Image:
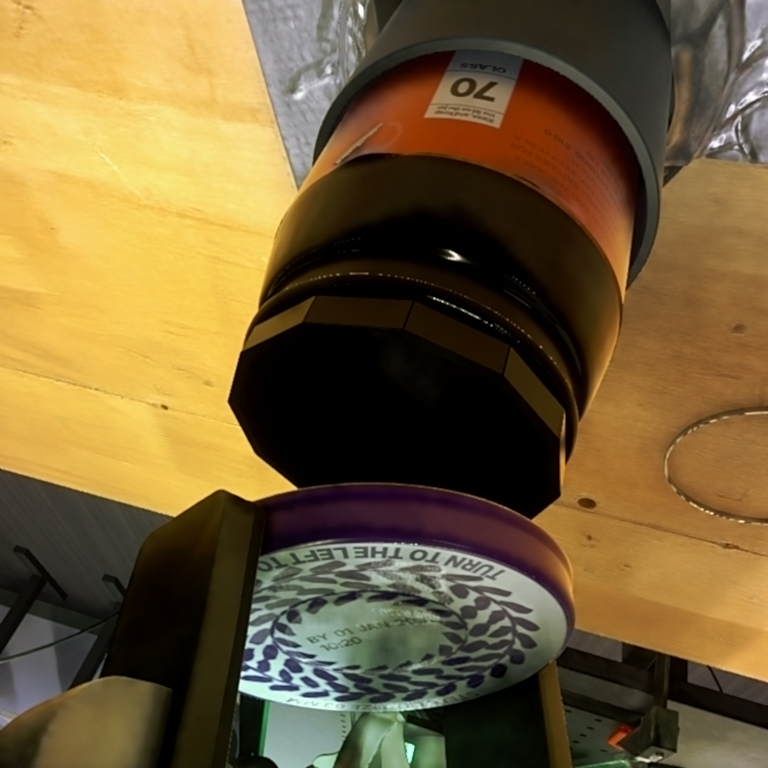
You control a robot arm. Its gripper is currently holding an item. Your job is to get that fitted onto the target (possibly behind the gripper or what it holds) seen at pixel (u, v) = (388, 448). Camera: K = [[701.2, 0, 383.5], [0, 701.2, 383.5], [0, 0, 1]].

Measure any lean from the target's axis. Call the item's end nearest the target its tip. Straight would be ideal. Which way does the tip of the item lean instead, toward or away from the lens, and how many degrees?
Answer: Away from the lens, 6°

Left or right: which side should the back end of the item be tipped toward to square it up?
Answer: Left

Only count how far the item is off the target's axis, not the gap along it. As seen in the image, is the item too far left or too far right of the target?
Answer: Too far right

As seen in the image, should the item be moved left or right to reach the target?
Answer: Left

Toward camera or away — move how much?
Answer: 13.4 mm toward the camera.

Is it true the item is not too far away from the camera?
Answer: No

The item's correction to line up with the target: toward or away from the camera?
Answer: Toward
